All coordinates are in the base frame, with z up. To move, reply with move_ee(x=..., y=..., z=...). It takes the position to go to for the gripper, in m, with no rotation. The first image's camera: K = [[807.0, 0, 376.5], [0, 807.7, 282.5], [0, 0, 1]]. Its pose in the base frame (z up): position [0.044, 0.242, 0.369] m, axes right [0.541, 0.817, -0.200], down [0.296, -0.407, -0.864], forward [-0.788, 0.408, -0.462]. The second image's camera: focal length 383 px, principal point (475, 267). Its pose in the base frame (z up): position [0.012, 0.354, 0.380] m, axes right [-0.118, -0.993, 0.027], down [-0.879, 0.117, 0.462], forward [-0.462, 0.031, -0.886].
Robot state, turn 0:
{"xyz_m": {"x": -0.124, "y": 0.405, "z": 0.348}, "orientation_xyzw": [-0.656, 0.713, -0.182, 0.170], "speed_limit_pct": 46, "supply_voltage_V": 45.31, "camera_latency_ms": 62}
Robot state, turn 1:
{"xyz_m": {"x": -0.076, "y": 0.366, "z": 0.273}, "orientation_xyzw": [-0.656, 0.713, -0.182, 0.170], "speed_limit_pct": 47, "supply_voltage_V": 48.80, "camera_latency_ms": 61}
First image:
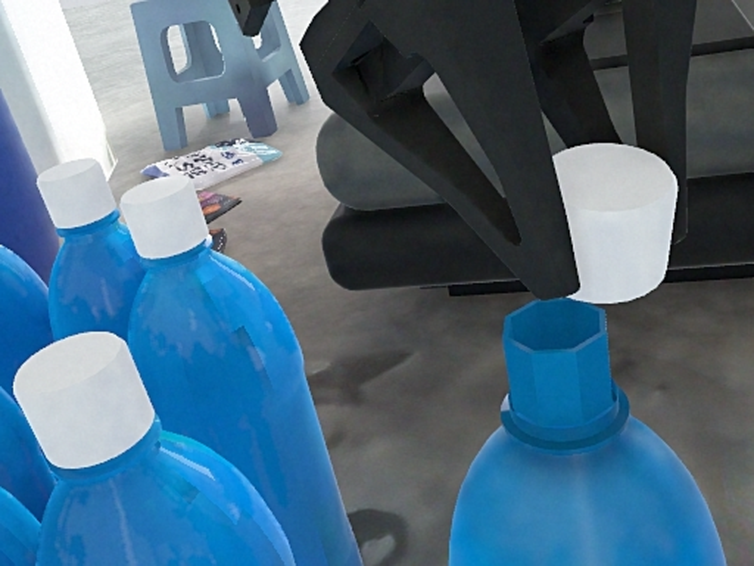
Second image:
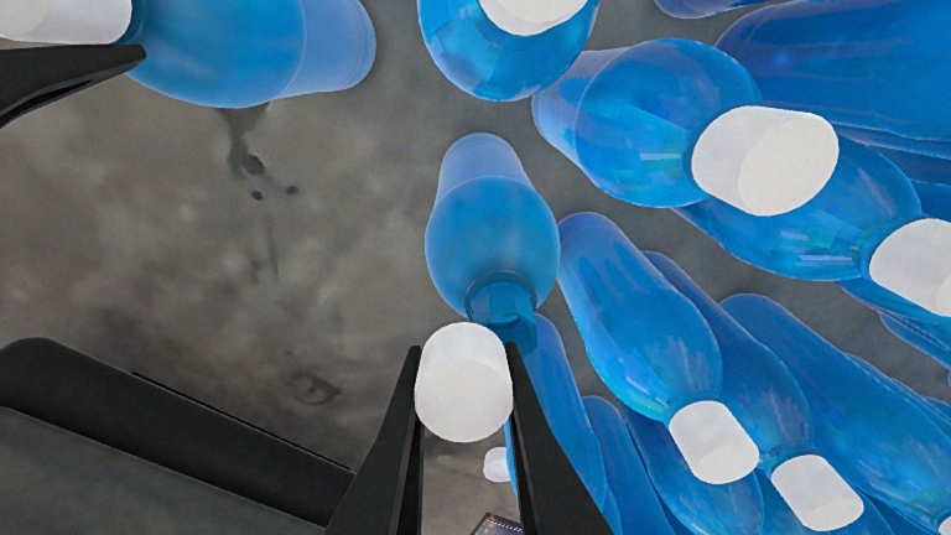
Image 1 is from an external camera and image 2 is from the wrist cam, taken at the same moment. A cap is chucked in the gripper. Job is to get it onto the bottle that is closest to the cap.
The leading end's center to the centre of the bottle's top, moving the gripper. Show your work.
Now at {"x": -0.076, "y": 0.366, "z": 0.273}
Move by {"x": 0.000, "y": -0.016, "z": -0.010}
x: -0.076 + 0.000 = -0.076
y: 0.366 - 0.016 = 0.350
z: 0.273 - 0.010 = 0.263
So: move_ee(x=-0.076, y=0.350, z=0.263)
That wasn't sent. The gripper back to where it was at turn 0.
move_ee(x=-0.124, y=0.405, z=0.348)
